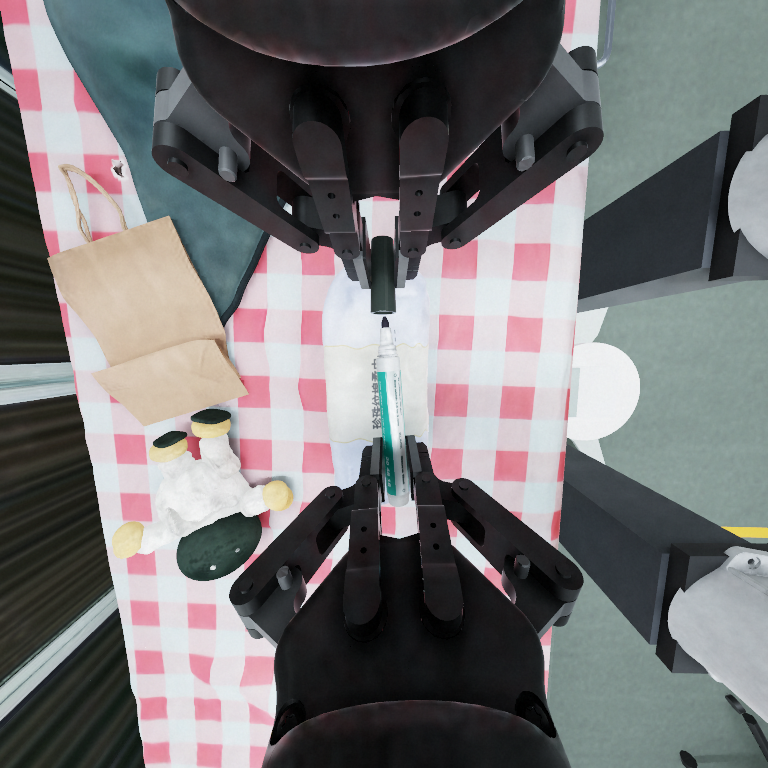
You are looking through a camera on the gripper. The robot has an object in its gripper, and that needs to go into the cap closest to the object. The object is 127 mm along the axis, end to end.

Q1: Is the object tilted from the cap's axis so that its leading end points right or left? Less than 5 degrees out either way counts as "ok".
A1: ok
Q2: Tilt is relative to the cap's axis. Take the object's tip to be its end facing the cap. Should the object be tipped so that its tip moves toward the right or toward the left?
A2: Its tip should move toward the right.
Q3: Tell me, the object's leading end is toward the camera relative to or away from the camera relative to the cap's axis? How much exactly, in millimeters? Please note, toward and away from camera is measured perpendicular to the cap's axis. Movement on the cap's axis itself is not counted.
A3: Unclear from this view: somewhere between 5 mm toward and 15 mm away. I'd look again from closer, or from another side.
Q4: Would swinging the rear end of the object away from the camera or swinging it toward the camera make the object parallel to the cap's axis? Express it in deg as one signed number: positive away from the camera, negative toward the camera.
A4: +2
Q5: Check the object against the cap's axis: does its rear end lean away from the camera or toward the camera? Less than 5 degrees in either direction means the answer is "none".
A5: none
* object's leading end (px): (384, 316)
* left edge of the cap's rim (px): (373, 313)
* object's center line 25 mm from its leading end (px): (387, 354)
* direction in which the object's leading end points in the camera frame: [-0.08, -0.99, -0.10]
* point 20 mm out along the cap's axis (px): (383, 345)
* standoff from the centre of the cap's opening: 1 mm
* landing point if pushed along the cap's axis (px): (384, 314)
